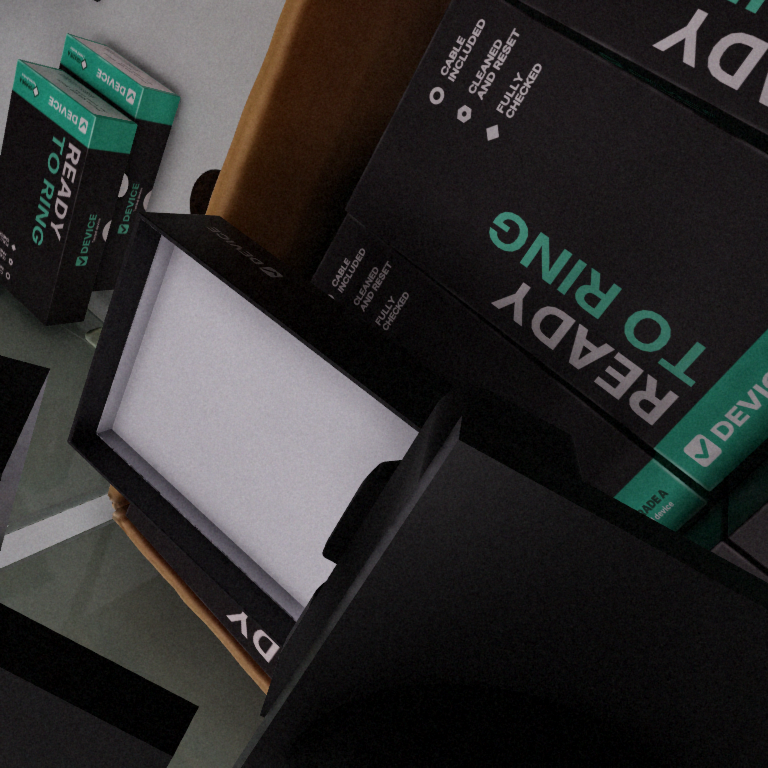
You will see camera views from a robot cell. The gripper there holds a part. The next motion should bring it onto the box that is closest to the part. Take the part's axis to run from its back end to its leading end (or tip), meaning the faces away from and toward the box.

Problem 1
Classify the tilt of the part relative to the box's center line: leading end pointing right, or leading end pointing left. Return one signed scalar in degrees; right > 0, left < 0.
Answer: -2
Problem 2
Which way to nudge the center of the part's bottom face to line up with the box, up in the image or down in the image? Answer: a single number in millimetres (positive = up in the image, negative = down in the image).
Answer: -3.3
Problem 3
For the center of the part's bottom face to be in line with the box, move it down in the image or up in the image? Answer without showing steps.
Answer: Down
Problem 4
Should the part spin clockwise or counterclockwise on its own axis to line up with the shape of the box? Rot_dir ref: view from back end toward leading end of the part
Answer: Clockwise
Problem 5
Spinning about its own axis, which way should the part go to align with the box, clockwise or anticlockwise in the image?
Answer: It should go clockwise.
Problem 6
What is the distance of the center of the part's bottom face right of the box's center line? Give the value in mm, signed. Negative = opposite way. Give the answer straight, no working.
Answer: -4.3
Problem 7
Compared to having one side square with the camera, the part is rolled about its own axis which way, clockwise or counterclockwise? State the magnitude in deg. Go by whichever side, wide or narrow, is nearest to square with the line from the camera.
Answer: Counterclockwise, 22°
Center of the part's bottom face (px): (355, 469)
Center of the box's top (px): (444, 429)
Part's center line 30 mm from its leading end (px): (309, 499)
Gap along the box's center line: 72.0 mm
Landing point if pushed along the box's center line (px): (436, 420)
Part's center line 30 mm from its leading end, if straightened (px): (307, 498)
